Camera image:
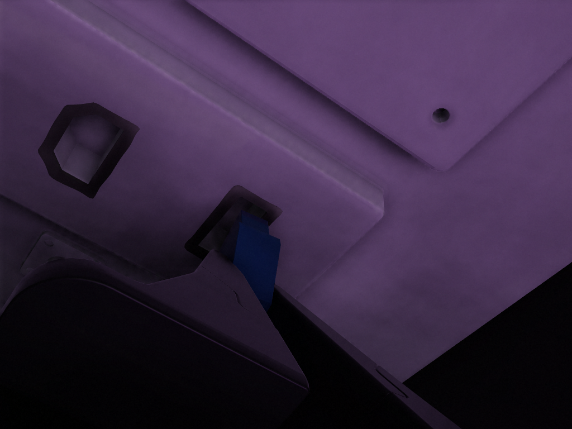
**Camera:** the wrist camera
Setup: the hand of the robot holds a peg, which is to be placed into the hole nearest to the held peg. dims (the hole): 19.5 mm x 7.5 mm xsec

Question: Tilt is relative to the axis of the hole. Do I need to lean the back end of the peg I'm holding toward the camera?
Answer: No.
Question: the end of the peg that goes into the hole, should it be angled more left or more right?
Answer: right
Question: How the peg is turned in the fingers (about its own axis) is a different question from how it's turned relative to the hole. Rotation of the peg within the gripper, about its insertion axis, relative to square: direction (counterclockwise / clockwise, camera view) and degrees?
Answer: counterclockwise, 8°
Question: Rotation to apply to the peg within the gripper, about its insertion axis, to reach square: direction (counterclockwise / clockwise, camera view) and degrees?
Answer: clockwise, 8°
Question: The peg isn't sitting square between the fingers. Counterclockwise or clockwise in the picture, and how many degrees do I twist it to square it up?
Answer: Clockwise, 8°
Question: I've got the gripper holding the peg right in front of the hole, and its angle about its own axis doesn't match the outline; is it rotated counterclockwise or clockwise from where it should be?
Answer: It's rotated 8° counterclockwise from where it should be.
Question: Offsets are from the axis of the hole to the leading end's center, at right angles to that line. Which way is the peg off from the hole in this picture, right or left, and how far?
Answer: Right, 2 mm
